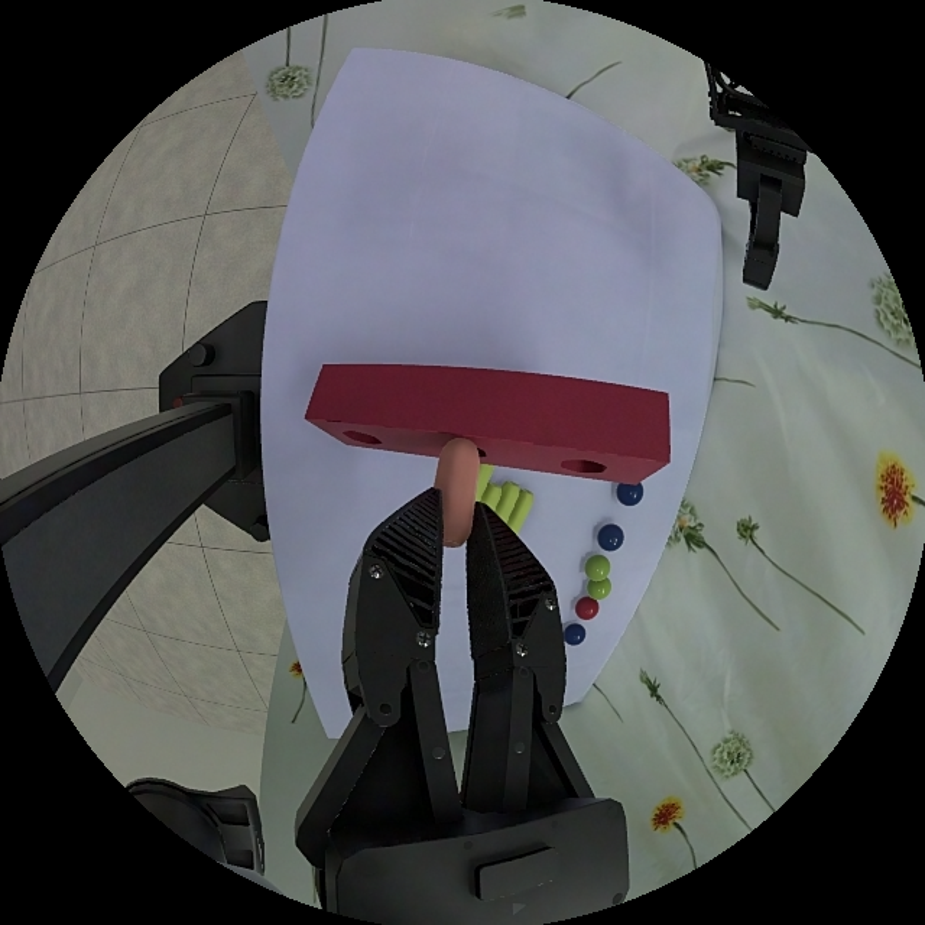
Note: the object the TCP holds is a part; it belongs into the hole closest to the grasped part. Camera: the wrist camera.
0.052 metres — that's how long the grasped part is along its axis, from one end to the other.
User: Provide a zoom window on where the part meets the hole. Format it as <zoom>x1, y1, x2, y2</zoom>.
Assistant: <zoom>370, 380, 570, 580</zoom>
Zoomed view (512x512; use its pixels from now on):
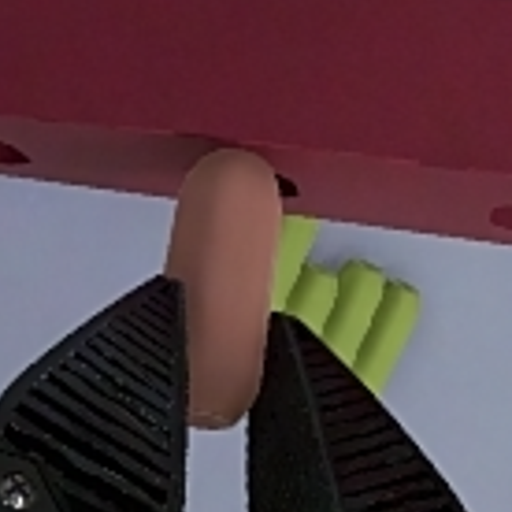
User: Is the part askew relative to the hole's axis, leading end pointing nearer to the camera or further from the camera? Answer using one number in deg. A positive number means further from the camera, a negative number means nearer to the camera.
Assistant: 17
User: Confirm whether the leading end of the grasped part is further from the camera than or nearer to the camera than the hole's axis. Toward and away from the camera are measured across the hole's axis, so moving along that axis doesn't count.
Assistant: nearer
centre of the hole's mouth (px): [241, 181]
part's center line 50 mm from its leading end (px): [198, 407]
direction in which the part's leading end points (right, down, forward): [0.13, -0.85, 0.50]
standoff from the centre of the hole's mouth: 2 mm
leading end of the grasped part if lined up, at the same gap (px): [240, 189]
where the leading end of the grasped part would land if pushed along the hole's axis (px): [238, 157]
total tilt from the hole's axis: 17°
